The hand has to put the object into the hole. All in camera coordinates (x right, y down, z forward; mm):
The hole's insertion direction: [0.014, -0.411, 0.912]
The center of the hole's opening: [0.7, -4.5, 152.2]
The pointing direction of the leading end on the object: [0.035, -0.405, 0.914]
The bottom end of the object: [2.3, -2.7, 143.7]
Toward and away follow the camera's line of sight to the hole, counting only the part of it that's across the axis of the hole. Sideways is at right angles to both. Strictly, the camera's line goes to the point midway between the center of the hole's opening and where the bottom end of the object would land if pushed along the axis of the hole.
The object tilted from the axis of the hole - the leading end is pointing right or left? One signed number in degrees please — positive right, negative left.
1

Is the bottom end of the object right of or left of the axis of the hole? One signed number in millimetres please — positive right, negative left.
1.7

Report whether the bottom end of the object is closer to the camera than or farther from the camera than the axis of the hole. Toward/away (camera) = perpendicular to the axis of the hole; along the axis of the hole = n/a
closer

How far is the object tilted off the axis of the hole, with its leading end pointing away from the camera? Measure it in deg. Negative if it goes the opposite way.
0
